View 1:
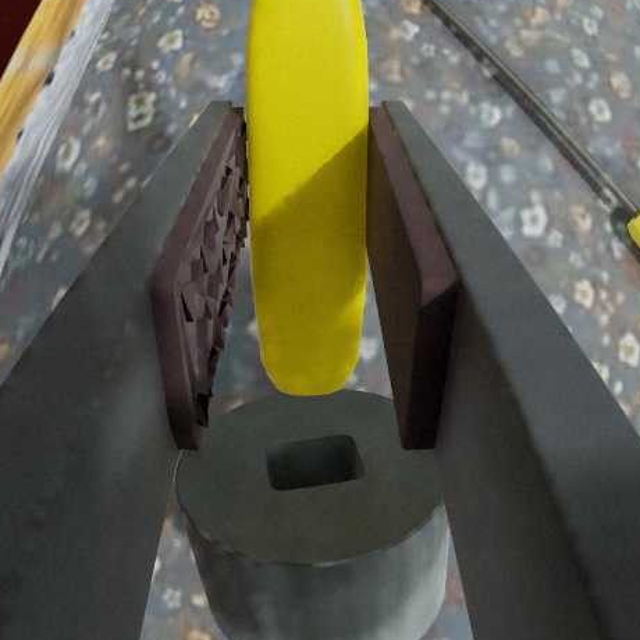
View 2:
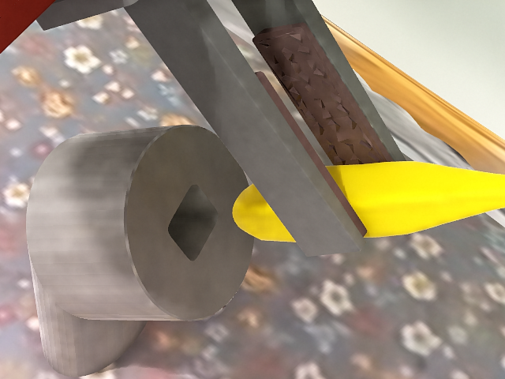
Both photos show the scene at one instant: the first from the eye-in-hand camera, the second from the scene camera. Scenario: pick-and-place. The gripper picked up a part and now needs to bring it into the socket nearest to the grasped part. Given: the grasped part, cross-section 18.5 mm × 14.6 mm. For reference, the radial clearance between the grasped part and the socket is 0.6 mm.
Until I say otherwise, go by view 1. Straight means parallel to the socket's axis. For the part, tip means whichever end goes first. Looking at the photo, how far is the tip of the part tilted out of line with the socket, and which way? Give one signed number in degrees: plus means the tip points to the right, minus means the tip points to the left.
-3°

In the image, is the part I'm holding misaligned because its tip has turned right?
No

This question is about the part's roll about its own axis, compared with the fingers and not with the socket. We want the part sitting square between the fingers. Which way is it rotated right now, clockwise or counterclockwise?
Right now it's rotated counterclockwise, by 3°.

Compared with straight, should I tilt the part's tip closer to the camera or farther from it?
Closer to the camera.

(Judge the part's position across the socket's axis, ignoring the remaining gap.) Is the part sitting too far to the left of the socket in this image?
No

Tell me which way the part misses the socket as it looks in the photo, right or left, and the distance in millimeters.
Right, 1 millimeter

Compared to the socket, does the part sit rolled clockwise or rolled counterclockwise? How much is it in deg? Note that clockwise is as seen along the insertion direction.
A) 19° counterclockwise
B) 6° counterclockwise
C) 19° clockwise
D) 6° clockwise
D

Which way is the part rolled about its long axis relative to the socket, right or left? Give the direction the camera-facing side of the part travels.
Left

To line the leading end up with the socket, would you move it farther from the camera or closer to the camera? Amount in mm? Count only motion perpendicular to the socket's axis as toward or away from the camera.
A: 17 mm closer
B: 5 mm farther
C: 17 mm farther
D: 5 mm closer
B

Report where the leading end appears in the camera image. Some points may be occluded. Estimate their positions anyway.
(309, 379)

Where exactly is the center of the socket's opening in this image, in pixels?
(313, 461)

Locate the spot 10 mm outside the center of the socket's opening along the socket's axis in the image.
(309, 425)

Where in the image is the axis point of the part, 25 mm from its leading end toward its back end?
(308, 257)

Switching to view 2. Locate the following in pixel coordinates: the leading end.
(247, 208)

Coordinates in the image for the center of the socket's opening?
(193, 222)

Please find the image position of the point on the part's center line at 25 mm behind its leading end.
(311, 204)

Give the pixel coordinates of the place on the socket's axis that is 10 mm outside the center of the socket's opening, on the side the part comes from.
(218, 221)

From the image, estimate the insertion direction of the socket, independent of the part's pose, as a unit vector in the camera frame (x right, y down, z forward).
[-0.77, 0.04, 0.64]

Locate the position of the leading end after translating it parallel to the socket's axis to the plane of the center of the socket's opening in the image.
(183, 211)

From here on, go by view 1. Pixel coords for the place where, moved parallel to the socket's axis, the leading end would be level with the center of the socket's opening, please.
(318, 477)

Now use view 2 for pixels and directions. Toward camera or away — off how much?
4 mm toward the camera.

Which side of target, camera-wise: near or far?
Near.
